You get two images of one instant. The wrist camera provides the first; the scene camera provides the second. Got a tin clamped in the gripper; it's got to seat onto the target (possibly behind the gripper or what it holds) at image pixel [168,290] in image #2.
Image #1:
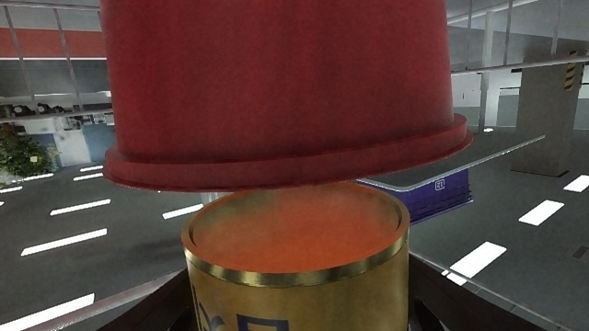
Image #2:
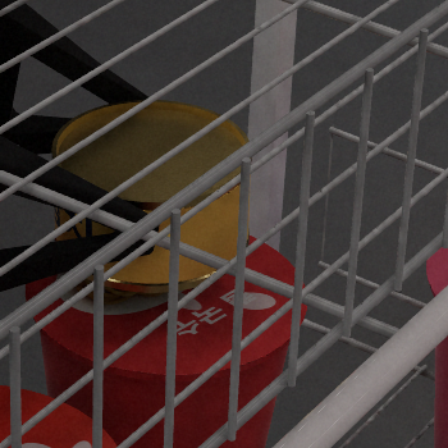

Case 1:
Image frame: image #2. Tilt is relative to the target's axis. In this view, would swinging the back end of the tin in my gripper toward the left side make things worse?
Yes
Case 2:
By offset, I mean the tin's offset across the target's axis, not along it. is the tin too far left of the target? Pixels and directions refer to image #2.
yes
